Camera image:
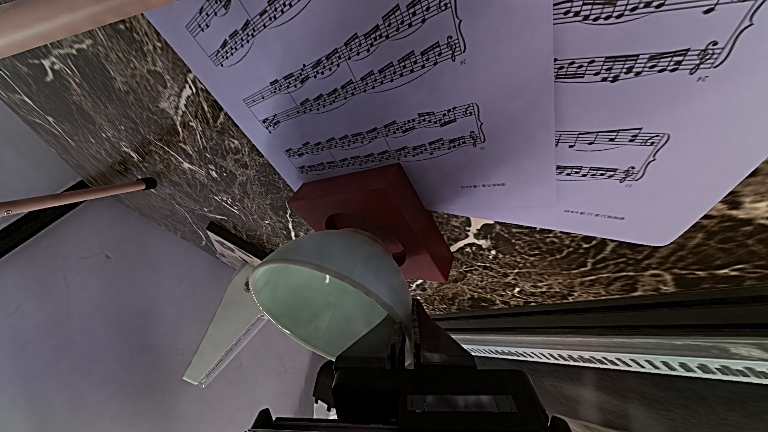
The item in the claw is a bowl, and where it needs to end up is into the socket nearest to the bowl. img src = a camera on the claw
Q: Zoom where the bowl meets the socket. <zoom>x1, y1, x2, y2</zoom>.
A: <zoom>250, 160, 450, 360</zoom>
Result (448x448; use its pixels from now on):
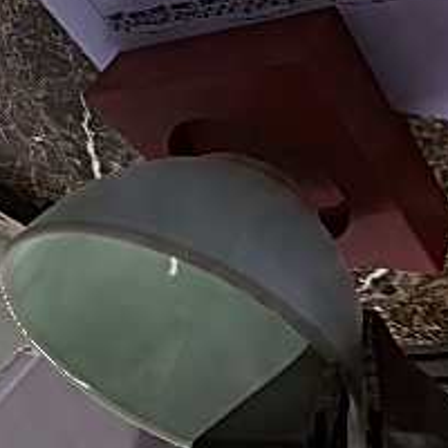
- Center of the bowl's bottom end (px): (248, 210)
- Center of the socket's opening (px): (256, 187)
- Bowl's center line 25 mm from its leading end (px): (221, 264)
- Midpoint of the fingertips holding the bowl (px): (352, 332)
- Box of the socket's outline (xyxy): [168, 118, 349, 243]
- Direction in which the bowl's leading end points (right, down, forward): [0.30, -0.62, 0.72]
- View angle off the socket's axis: 63.5°
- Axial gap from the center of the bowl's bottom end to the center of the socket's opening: 9.4 mm
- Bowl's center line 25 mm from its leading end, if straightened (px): (217, 269)
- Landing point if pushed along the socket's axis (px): (259, 190)
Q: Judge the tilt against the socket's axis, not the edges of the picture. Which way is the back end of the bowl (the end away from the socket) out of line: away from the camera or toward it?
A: Toward it
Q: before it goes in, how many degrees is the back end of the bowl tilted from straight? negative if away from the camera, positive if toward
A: +12.4°
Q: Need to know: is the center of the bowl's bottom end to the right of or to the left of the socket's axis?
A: Right
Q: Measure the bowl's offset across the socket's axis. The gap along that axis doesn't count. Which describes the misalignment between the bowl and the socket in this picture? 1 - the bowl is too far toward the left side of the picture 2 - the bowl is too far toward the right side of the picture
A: 2
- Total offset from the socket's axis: 1.9 mm
